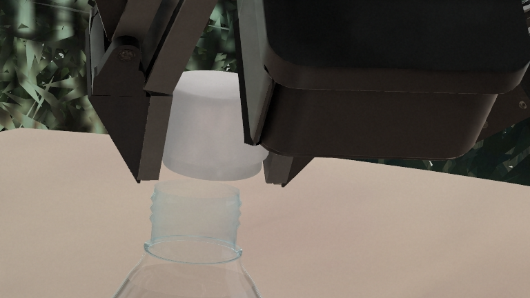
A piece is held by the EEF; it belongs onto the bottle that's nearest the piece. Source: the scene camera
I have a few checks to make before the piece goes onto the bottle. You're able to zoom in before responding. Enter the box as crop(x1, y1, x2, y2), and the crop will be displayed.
crop(110, 50, 320, 260)
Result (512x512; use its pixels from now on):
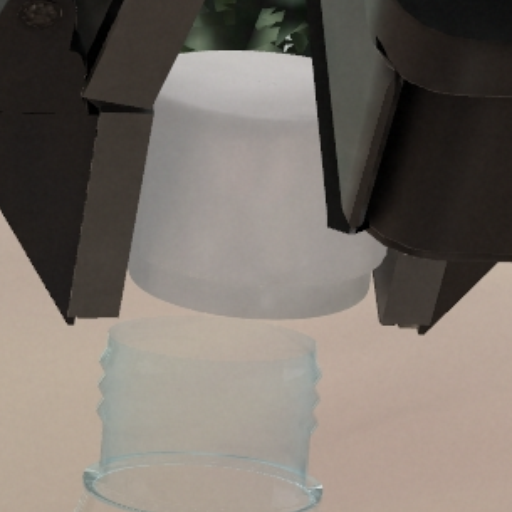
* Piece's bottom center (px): (248, 279)
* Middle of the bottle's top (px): (211, 355)
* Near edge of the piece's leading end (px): (246, 319)
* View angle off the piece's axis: 71°
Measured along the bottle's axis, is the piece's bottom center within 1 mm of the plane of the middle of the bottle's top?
No
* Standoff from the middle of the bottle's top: 9 mm
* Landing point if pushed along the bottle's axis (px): (243, 356)
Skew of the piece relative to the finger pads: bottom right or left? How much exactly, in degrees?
0°
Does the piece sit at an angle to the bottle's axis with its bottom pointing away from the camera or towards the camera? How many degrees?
8° away
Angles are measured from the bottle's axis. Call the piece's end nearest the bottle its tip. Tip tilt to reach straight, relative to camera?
8° toward the camera.
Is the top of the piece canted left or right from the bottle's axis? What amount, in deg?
1° right
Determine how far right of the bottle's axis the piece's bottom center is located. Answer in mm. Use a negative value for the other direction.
4
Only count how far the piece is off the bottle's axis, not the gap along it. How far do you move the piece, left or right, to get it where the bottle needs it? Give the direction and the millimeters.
4 mm left
